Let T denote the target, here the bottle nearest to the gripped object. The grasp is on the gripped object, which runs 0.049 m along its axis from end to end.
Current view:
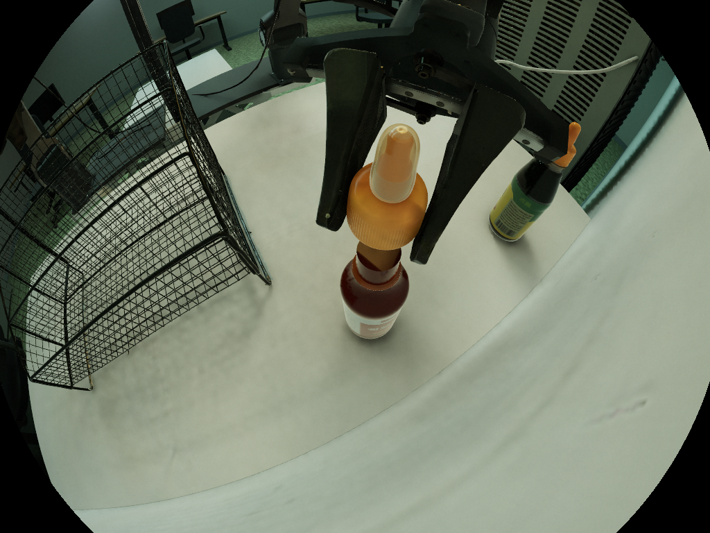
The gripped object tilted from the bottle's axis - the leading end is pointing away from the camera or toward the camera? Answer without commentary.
Away

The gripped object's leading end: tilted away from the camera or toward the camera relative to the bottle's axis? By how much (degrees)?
Away, 9°

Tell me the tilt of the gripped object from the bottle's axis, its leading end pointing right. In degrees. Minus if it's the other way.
-2
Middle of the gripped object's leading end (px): [384, 215]
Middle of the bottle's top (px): [379, 250]
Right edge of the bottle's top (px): [401, 254]
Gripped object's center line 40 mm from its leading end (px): [398, 155]
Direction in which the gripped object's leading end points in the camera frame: [0.00, 0.27, 0.96]
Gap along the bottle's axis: 32.5 mm
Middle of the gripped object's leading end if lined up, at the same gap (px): [384, 215]
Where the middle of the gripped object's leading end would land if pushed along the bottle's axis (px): [379, 250]
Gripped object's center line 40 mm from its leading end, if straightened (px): [394, 141]
